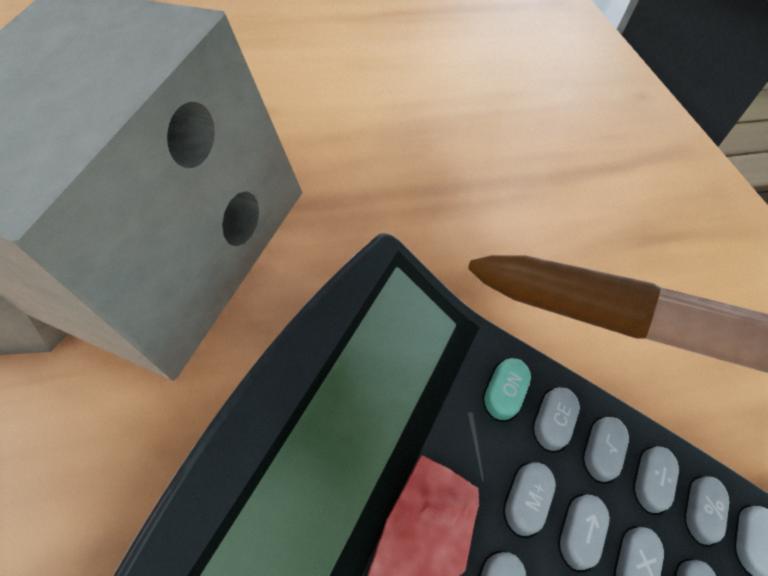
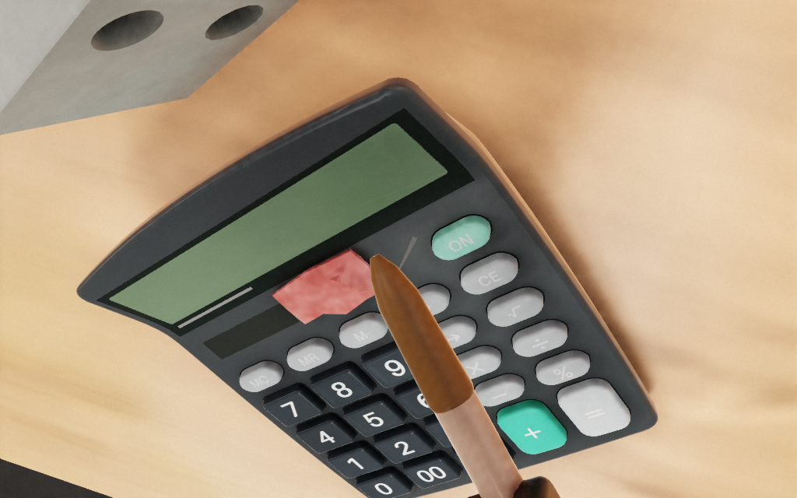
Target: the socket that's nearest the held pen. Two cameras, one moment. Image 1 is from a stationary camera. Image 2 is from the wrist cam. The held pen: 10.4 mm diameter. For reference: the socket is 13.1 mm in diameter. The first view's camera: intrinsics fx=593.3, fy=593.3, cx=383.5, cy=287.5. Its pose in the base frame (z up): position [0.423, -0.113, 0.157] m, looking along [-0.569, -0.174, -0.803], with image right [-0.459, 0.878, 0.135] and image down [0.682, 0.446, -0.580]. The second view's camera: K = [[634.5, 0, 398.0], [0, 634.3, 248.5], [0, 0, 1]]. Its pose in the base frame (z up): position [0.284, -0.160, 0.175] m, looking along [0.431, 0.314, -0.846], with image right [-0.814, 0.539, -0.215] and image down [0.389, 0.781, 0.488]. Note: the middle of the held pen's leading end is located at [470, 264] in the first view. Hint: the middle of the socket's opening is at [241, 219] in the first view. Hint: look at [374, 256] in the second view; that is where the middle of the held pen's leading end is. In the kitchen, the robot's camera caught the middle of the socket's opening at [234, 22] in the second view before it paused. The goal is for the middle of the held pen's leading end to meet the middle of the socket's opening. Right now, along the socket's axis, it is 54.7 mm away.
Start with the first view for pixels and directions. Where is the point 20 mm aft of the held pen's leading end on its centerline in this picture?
[571, 291]

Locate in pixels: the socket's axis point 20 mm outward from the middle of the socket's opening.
[314, 241]

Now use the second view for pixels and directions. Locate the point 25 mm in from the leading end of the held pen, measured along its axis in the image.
[432, 361]

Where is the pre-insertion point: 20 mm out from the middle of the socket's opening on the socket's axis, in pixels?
[282, 112]

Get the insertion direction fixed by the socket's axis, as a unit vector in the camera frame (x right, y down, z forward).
[-0.47, -0.88, -0.09]

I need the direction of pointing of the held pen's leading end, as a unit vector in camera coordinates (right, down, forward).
[-0.48, -0.88, -0.07]

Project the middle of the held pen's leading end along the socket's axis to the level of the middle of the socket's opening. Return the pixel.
[243, 11]

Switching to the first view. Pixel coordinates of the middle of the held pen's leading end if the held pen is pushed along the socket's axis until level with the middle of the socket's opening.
[249, 201]

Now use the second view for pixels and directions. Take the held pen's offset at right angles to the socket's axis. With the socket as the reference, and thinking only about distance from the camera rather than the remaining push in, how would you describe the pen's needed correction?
Further from the camera

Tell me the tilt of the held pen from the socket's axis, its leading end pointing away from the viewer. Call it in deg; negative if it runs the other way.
1

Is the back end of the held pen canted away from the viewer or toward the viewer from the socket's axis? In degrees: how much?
1° toward

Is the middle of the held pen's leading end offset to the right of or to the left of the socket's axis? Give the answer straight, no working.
Right

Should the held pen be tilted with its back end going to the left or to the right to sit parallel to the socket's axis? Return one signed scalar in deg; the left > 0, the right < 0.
1

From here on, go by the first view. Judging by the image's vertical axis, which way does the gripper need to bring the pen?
Down

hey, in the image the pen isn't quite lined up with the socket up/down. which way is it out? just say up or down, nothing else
up

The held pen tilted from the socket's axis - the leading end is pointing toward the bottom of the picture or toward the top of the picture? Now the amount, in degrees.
1° down

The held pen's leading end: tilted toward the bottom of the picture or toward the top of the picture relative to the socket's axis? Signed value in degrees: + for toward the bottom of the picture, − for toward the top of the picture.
1
